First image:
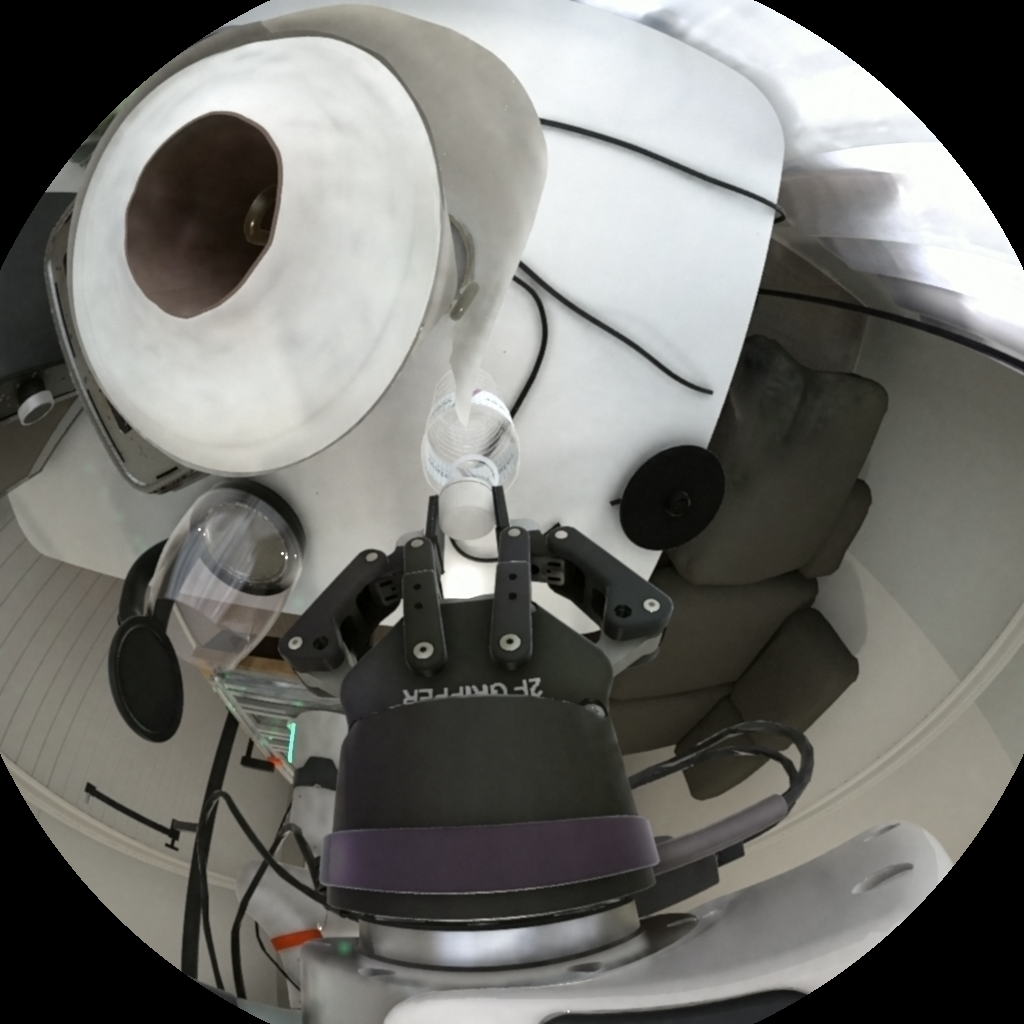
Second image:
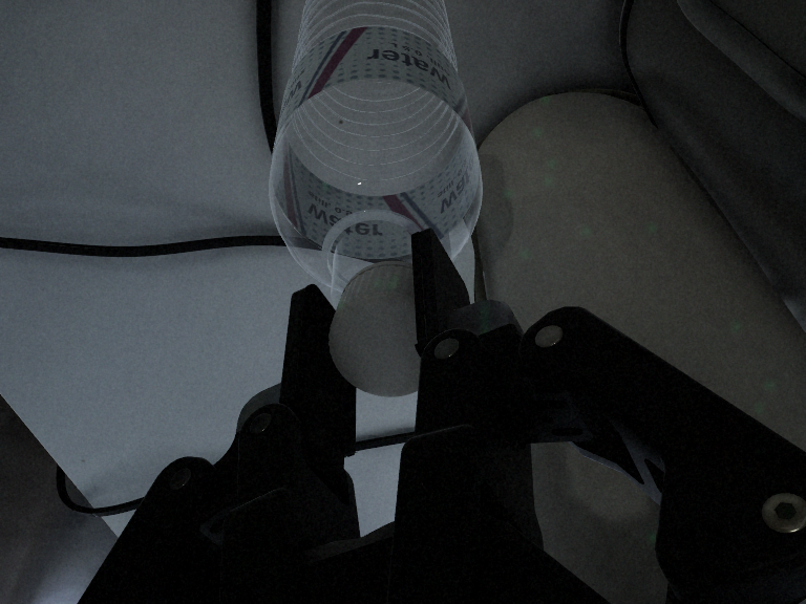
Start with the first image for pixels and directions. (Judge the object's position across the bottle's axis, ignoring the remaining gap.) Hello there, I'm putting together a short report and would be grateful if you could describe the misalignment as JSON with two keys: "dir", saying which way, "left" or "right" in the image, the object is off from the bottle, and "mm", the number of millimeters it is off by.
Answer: {"dir": "left", "mm": 4.3}
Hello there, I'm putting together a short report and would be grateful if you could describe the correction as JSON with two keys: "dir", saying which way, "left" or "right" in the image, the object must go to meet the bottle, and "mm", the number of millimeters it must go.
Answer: {"dir": "right", "mm": 4.3}
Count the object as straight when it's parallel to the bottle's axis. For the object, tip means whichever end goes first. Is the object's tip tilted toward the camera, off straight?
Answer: Yes.
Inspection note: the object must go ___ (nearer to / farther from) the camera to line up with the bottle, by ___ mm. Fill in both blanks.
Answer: Farther from, 2.1 mm
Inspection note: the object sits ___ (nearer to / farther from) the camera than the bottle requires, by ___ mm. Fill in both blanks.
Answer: Nearer to, 2.1 mm
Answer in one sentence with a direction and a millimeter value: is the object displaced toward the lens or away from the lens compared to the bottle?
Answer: It is displaced 2.1 mm toward the lens.
